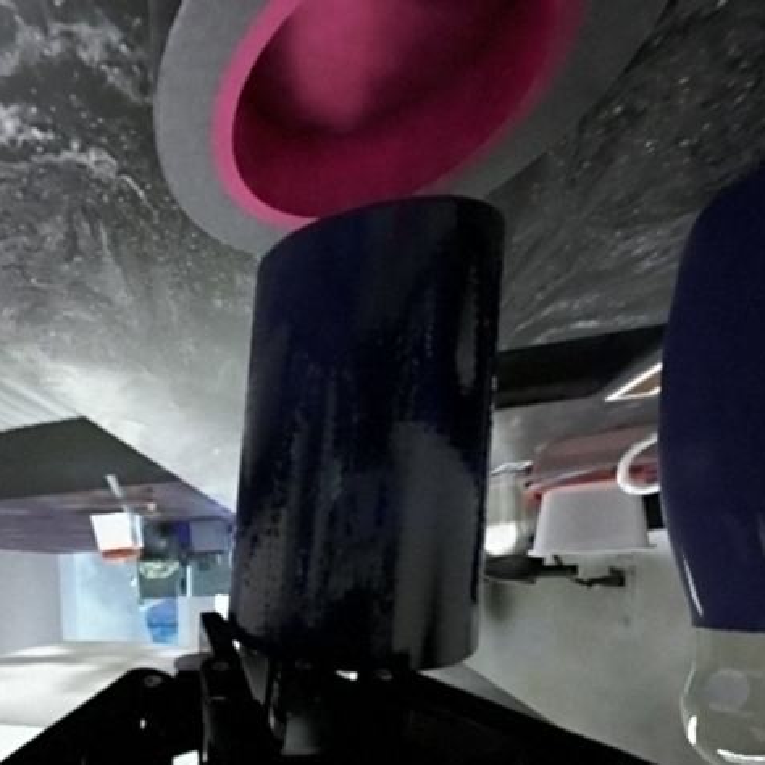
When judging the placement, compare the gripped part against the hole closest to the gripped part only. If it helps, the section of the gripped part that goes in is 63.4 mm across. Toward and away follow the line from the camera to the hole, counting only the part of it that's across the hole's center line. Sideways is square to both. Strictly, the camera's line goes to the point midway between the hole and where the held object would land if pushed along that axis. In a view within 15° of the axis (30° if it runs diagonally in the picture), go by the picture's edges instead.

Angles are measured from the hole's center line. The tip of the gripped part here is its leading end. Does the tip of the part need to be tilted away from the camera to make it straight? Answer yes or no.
yes
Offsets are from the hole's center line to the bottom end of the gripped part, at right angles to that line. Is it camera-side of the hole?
No.
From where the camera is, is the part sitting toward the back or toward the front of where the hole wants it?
back
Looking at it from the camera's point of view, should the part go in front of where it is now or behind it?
front
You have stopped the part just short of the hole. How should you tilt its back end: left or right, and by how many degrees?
Right, 5°
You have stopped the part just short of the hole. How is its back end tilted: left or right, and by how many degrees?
Left, 5°
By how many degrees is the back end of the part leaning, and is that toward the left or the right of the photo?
5°, toward the left.
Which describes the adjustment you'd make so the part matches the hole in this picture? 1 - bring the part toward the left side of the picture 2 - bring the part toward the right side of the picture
2
